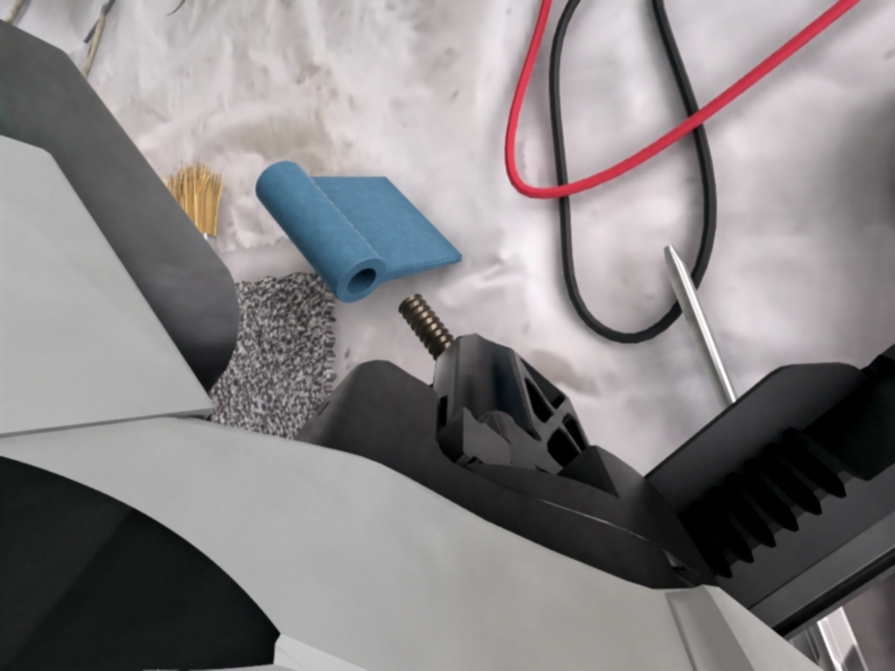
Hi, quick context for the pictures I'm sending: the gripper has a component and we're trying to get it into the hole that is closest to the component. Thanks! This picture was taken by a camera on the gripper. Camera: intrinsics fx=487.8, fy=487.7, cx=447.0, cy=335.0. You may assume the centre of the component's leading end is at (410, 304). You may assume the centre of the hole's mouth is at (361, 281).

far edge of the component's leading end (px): (415, 310)
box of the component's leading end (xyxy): [398, 293, 422, 314]
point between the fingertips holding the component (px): (467, 369)
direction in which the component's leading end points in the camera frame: [-0.55, -0.72, 0.43]
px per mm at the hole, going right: 3.4
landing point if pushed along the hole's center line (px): (384, 274)
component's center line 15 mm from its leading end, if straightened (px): (442, 340)
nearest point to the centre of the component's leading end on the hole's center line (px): (388, 313)

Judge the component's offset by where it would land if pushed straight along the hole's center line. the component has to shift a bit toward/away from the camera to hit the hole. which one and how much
toward, 5 mm

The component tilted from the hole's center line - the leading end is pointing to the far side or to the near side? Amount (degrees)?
far side, 5 degrees

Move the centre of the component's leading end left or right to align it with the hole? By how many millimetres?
left, 7 mm

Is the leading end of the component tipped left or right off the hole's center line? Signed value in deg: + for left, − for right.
-4
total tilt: 6 degrees
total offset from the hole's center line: 8 mm
